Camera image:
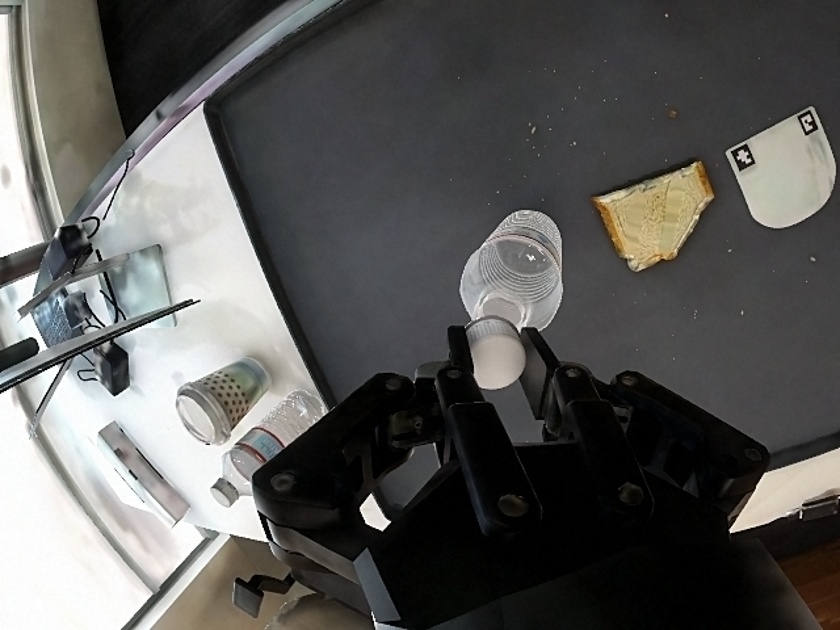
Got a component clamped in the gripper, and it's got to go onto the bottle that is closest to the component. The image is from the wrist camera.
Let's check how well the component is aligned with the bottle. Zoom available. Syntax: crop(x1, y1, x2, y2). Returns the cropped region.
crop(410, 260, 550, 400)
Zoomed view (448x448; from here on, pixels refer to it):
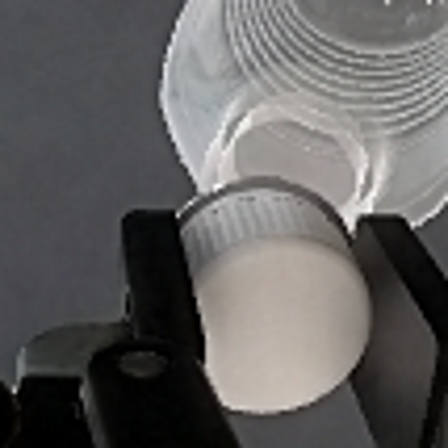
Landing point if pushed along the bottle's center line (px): (286, 188)
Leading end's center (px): (253, 269)
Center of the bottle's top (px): (287, 187)

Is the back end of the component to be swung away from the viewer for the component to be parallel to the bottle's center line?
Yes
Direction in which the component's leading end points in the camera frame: [0.00, -0.38, 0.92]
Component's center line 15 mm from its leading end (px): (272, 324)

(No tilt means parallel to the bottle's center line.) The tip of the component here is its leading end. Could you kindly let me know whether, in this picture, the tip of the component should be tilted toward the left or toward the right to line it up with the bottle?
The tip should be tilted toward the right.
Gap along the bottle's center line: 29 mm
